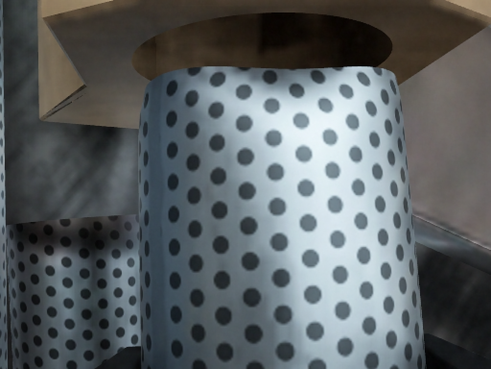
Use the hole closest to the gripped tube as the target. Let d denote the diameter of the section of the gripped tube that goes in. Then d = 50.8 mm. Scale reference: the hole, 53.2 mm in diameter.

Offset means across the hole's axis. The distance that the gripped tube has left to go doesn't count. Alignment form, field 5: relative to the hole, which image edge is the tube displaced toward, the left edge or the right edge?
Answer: Right edge

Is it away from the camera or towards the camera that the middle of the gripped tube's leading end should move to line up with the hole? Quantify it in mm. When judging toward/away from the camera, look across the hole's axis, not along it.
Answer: Away, 6.8 mm

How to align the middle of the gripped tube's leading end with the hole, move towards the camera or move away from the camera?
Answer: Away

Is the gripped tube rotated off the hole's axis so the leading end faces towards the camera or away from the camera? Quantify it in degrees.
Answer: Away, 2°

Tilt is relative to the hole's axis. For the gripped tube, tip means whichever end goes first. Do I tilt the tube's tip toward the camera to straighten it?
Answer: Yes.
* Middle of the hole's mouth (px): [261, 62]
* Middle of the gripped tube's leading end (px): [267, 95]
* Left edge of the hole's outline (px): [135, 70]
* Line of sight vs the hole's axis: 73°
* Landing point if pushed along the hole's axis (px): [265, 52]
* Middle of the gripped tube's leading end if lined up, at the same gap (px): [263, 104]
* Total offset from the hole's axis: 6.8 mm
